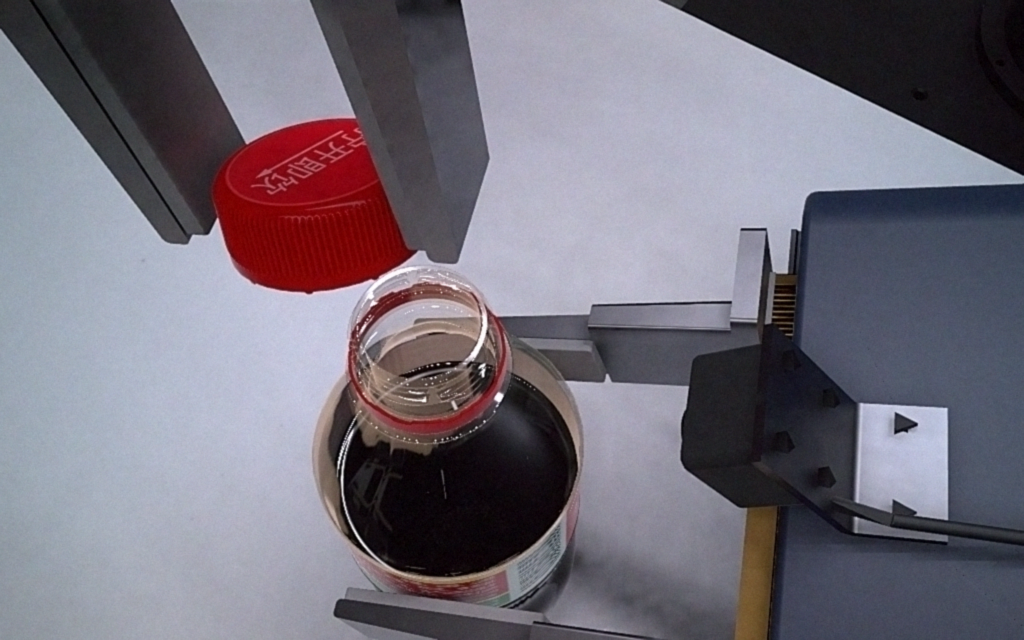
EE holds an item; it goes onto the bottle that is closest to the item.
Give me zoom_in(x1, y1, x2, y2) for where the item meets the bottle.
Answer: zoom_in(160, 70, 650, 560)
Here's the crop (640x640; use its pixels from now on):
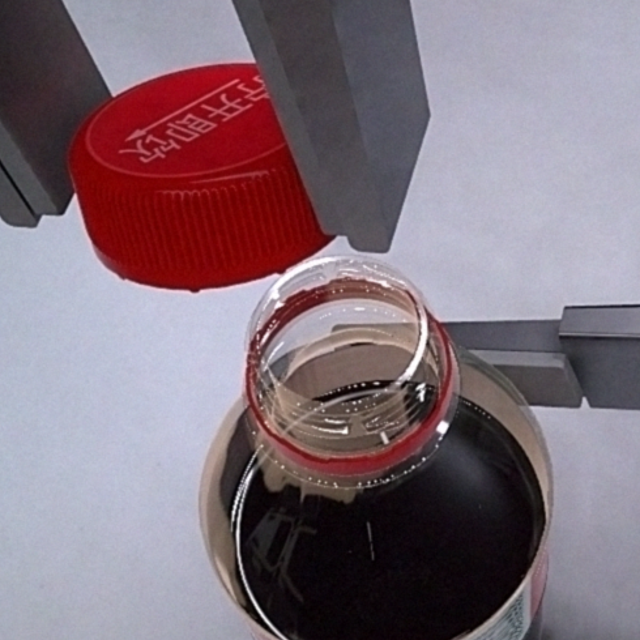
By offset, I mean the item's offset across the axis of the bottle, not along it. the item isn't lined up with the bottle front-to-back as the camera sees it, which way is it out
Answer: forward, toward the camera
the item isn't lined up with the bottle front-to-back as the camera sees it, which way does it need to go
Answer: back, away from the camera
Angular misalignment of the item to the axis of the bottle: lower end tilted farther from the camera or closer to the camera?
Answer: closer
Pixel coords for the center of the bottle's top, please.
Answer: [339, 330]
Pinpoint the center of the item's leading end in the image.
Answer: [226, 216]
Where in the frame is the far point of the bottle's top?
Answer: [317, 255]
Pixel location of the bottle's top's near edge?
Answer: [363, 410]
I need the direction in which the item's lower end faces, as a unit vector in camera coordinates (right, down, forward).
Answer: [0.09, 0.80, 0.60]
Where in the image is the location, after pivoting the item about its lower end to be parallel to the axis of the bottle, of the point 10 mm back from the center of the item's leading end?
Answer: [208, 164]
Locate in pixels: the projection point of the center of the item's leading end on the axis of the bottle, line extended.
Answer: [304, 181]
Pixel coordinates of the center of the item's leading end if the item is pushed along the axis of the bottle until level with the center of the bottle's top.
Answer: [274, 361]
